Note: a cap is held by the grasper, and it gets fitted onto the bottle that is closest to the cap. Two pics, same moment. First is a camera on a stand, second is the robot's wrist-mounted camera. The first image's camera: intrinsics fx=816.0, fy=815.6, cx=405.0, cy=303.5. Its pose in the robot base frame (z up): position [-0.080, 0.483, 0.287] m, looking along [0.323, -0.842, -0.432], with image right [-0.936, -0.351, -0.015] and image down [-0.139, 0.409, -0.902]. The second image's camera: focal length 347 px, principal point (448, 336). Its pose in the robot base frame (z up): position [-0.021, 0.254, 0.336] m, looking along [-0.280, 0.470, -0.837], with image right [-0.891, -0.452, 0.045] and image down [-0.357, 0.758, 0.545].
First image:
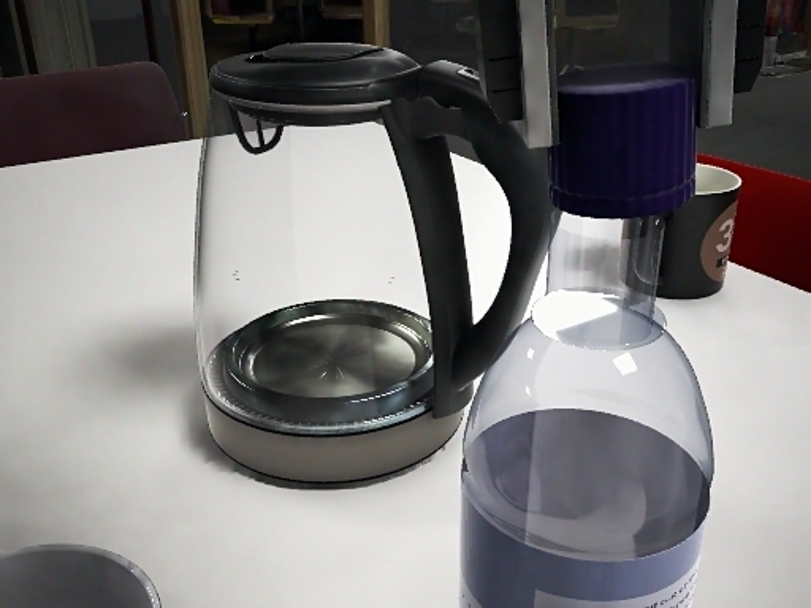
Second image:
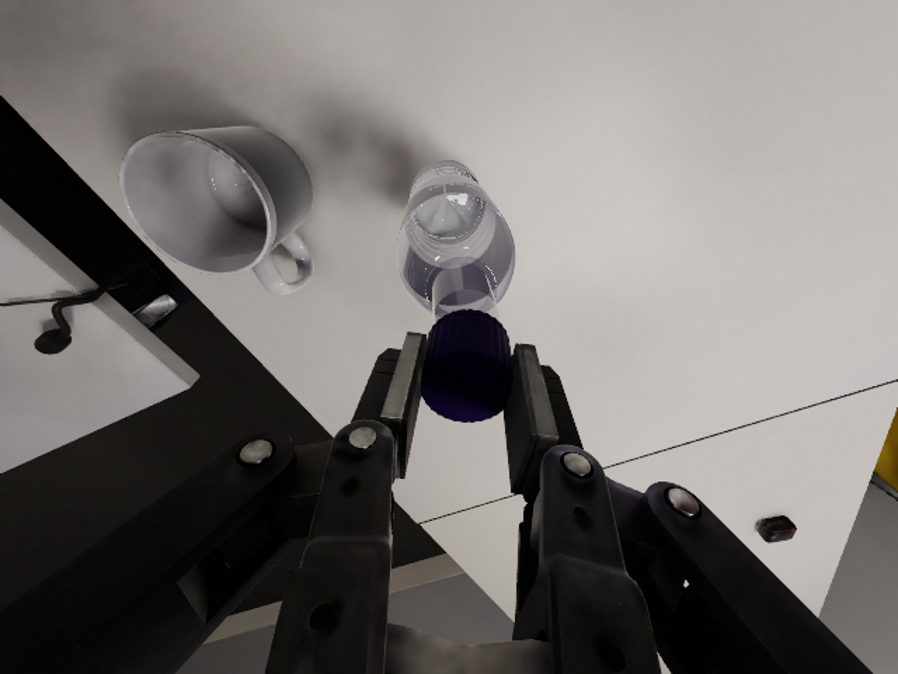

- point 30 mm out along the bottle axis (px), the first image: (609, 190)
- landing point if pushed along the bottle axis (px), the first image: (607, 325)
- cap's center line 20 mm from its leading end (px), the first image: (619, 101)
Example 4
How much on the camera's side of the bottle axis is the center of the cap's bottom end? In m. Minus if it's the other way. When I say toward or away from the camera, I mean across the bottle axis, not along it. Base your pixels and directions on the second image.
-0.0060
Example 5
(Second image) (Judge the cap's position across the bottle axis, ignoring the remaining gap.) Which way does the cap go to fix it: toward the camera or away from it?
Toward the camera, 6.0 mm.
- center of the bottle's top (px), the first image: (597, 313)
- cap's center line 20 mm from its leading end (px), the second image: (466, 379)
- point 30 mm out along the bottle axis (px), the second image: (467, 328)
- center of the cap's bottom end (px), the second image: (468, 344)
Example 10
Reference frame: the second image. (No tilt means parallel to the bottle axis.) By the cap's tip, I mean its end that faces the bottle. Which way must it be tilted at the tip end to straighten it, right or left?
left
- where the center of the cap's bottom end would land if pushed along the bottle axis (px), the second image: (461, 304)
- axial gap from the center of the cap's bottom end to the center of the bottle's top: 0.0308 m
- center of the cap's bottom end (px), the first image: (620, 195)
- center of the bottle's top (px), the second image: (461, 292)
